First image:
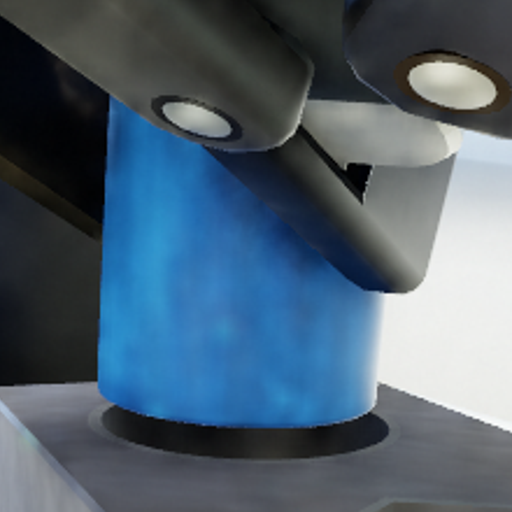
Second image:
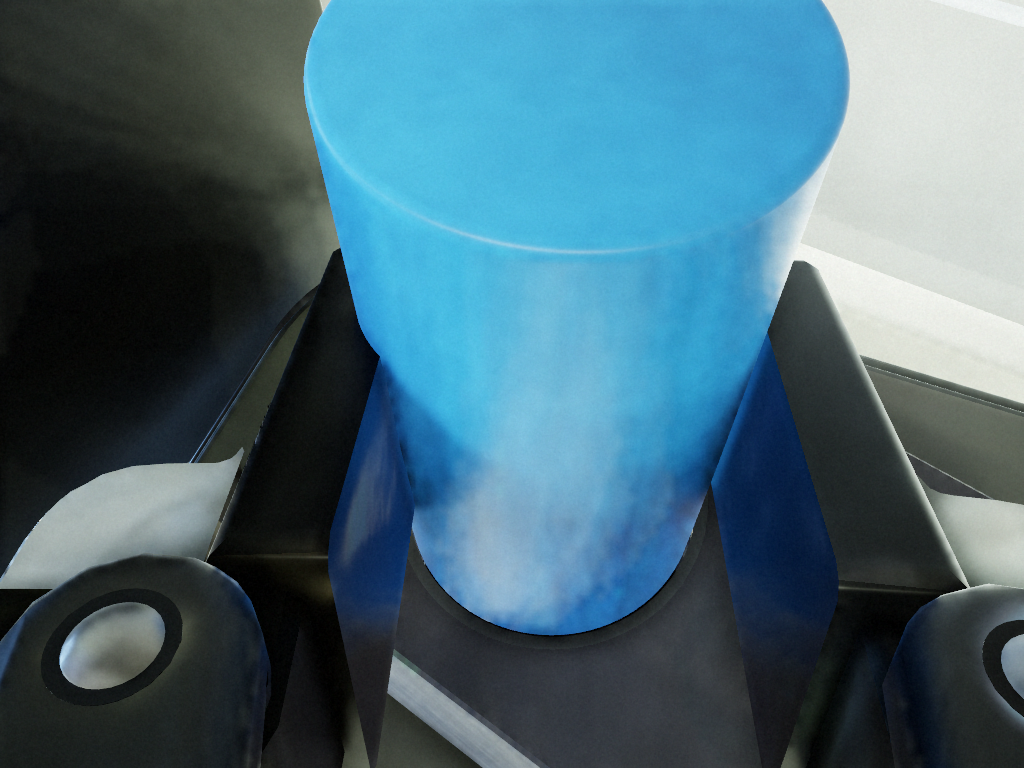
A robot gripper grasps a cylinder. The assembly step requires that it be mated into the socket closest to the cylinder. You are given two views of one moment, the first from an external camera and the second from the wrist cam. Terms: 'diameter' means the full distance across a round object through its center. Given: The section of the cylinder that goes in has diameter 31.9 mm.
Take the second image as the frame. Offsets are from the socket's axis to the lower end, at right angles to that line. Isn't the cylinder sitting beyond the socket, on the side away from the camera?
No
